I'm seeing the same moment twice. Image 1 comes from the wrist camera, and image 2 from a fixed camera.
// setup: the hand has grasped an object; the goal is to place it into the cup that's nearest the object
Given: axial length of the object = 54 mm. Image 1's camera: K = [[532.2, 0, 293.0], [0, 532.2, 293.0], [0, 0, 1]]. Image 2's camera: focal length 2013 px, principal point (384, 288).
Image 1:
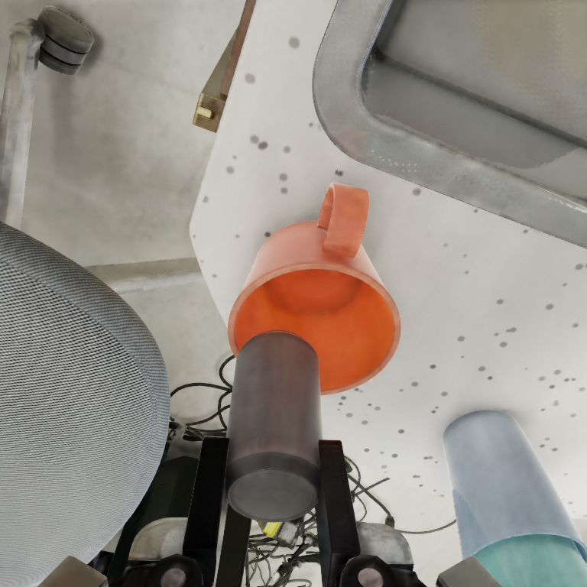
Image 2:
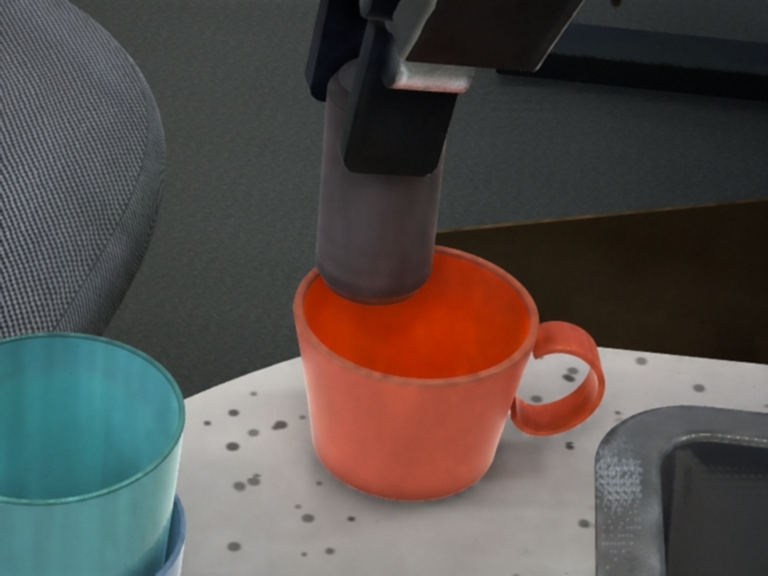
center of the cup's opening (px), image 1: (314, 336)
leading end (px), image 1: (277, 356)
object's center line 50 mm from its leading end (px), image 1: (272, 484)
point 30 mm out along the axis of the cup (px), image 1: (316, 403)
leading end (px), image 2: (372, 277)
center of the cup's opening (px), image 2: (416, 309)
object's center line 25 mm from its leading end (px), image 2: (380, 188)
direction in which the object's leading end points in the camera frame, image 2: [-0.08, 0.82, 0.57]
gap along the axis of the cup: 0.0018 m
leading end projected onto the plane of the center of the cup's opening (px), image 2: (371, 283)
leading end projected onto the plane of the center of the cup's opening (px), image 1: (278, 352)
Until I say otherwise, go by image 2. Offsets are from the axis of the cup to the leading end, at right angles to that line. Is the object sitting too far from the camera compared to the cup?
Yes
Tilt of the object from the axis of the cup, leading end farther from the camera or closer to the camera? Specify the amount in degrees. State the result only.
0°
